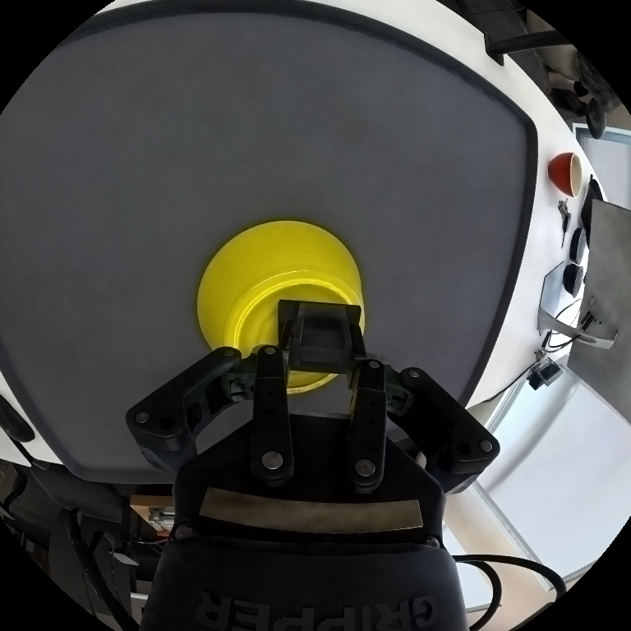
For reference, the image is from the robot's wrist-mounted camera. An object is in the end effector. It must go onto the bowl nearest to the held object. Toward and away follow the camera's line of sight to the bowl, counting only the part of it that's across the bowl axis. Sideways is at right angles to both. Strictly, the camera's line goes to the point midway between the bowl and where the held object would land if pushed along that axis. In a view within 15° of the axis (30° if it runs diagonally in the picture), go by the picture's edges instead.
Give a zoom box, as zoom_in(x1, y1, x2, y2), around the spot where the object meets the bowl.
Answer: zoom_in(110, 220, 420, 530)
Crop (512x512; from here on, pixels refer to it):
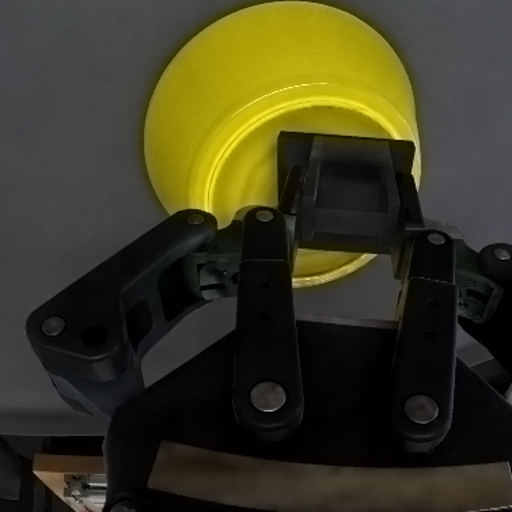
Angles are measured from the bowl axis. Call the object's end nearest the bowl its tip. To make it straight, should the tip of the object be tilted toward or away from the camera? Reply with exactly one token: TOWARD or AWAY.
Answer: TOWARD
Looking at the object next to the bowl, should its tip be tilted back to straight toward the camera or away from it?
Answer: Its tip should be tilted back toward the camera.
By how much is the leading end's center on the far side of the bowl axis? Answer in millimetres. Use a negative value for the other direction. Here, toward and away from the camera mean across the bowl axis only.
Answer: -4.6
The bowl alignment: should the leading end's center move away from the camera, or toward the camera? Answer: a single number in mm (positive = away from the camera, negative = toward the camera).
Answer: 4.6
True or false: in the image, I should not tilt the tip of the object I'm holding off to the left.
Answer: False
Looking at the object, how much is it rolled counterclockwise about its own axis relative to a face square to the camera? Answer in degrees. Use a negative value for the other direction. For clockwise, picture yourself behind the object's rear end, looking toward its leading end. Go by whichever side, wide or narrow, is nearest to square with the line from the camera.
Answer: -2
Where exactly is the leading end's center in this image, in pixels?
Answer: [341, 196]
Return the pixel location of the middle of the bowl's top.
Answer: [312, 199]
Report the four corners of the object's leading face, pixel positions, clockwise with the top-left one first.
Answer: [280, 130], [413, 140], [394, 252], [279, 244]
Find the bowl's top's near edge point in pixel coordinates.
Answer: [255, 99]
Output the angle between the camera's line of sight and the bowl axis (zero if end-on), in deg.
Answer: 35 deg
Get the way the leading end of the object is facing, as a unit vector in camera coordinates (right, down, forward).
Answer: [0.02, -0.42, 0.91]
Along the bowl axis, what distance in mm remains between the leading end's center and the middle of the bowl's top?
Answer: 15.7 mm
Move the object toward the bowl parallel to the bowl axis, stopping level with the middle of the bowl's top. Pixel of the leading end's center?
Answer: [331, 180]
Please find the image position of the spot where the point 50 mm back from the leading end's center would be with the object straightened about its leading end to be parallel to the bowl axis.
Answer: [384, 264]
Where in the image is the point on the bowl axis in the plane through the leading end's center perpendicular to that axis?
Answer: [321, 216]
